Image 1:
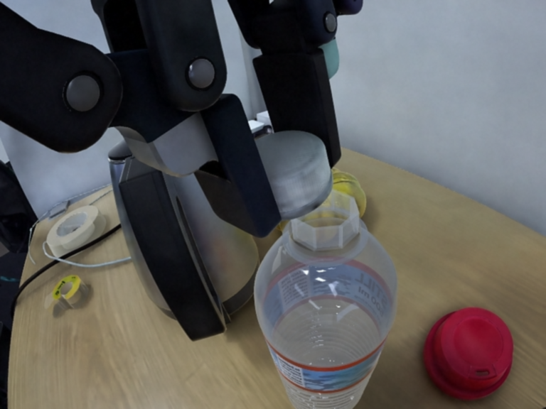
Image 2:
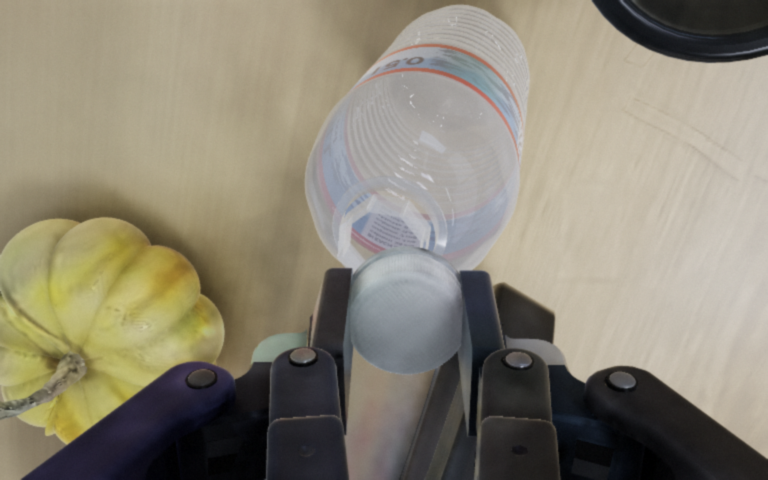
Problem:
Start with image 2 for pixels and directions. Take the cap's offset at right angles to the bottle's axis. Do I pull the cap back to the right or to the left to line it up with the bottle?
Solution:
left
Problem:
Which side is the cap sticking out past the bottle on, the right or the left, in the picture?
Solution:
right
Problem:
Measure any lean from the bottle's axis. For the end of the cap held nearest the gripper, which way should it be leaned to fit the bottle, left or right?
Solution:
left
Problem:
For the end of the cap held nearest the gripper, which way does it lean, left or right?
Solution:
right
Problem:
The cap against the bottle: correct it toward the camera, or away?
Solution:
toward the camera
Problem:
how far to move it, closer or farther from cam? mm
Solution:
closer, 4.8 mm
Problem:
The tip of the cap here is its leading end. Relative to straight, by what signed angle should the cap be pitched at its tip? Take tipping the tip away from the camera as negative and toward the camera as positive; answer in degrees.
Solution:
+4°
